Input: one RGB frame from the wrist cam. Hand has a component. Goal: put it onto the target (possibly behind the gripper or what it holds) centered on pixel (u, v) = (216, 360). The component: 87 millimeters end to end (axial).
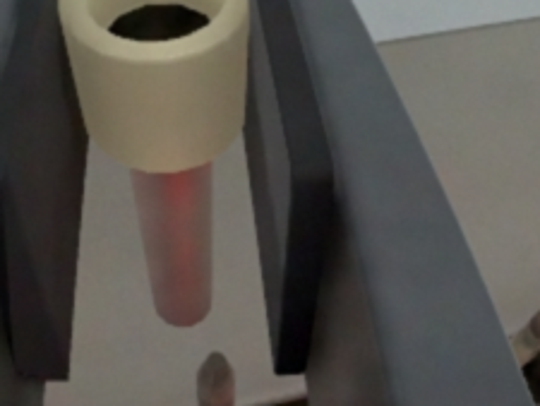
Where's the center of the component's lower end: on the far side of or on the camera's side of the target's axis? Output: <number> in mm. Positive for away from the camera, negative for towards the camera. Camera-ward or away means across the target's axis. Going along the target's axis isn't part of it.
+11.6
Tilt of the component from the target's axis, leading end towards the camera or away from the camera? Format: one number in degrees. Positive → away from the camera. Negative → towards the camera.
+1
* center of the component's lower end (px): (183, 300)
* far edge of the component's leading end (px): (181, 273)
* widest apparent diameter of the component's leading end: 59 px
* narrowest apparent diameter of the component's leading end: 53 px
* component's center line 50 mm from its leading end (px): (171, 169)
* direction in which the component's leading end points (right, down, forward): [0.02, 0.56, 0.83]
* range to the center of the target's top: 15.3 cm
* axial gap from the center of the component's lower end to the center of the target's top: 6.1 mm
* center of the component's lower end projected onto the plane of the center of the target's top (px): (184, 311)
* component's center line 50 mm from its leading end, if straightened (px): (168, 166)
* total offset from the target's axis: 13.1 mm
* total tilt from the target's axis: 1 deg
